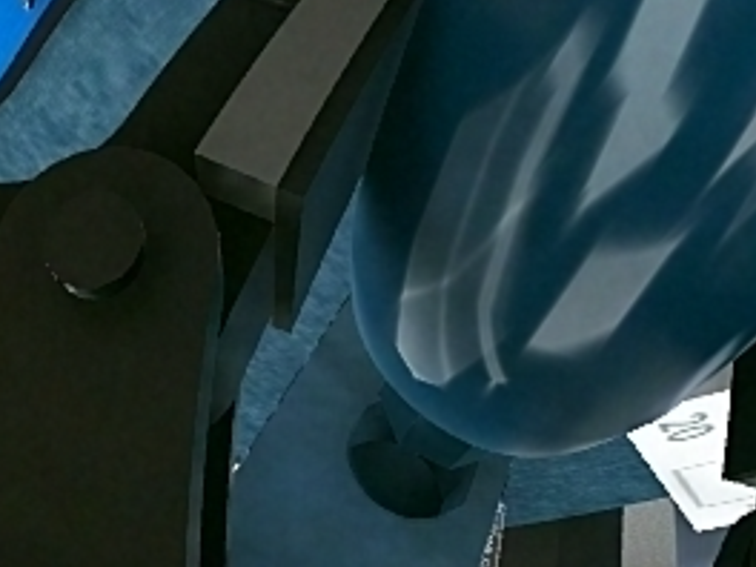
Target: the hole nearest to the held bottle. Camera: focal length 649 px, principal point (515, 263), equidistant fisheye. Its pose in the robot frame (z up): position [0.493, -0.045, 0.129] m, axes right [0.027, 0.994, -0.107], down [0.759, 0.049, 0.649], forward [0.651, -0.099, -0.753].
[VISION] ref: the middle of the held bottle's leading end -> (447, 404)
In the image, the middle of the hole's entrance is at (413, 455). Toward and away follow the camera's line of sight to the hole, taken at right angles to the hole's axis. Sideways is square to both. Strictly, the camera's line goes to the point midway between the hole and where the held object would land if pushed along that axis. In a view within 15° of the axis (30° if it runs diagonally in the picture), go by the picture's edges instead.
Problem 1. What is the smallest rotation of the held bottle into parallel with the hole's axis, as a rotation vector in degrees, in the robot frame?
[-3, -6, -3]
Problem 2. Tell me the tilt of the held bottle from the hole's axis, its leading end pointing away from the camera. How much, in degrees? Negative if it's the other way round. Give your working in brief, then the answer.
Leading end at (447, 404)
50 mm back along its center line: (600, 187)
If it were straight, that would be at (621, 160)
The difference has a component of 30.2 px towards the camera
At about 4.5 px/mm, that's 30.2 / 4.5 = 6.7 mm
Its tail end leans asin(6.7 / 50) = 8° that way, so its leading end points away from the camera
Answer: 8
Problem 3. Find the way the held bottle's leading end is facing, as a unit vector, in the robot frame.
[0.90, -0.41, -0.13]
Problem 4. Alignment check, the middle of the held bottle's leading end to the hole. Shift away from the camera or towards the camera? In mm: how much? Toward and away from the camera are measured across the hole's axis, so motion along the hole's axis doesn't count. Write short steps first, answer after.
Leading end at (447, 404), hole at (413, 455)
Gap along the axis ≈ 12.2 mm
Pushed straight in, it lands at (421, 439)
Its miss has a component of 17.2 px away from the camera
Scale that way ≈ 4.94 px/mm
Offset = 17.2 / 4.94 = 3.5 mm
Answer: Towards, 3.5 mm
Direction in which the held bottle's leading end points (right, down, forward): [-0.37, 0.58, 0.72]
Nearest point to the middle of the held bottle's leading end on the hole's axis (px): (439, 420)
